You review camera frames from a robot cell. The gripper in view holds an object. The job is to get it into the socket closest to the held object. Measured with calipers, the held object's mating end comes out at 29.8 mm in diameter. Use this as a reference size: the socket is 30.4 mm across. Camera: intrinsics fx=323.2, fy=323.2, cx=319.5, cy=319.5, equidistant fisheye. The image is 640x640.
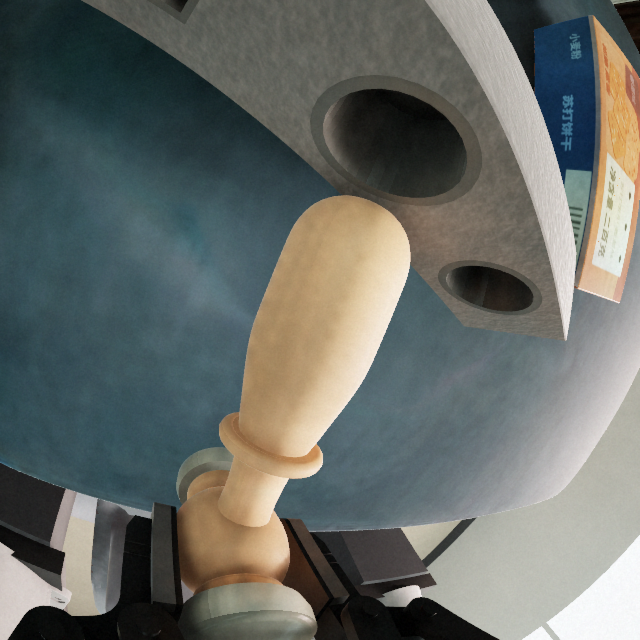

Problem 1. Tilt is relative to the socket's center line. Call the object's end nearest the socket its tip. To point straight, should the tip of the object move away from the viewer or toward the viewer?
away
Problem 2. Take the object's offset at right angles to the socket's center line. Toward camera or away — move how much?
18.7 mm toward the camera.
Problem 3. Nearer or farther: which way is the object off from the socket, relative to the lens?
Farther
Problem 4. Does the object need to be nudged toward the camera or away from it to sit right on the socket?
Toward it
